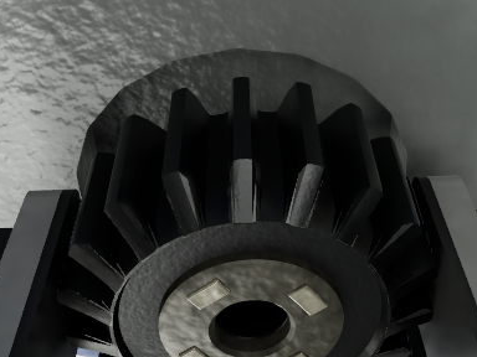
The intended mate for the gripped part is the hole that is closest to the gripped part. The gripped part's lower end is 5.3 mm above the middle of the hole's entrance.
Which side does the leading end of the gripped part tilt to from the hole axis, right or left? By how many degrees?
0.3 degrees left

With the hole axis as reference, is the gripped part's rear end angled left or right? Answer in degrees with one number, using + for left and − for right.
-0.3

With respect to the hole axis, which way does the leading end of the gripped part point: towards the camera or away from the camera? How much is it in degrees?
2.4 degrees away

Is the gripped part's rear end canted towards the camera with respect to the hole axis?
Yes

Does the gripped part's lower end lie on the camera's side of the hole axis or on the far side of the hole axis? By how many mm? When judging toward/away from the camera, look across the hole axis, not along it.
0.4 mm to the far side

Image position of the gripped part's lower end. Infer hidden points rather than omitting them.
(248, 210)

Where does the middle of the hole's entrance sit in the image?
(244, 184)

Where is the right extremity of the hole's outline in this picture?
(407, 180)

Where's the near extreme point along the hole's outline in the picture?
(242, 48)

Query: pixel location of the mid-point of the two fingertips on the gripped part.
(249, 243)

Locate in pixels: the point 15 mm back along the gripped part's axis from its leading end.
(250, 284)

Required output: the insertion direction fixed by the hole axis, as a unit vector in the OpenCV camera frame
[-0.06, -0.52, 0.85]

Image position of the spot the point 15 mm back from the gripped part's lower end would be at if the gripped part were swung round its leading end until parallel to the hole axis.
(250, 287)

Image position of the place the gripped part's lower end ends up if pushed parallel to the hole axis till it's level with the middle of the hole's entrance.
(248, 186)

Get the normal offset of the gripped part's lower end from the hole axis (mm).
0.7
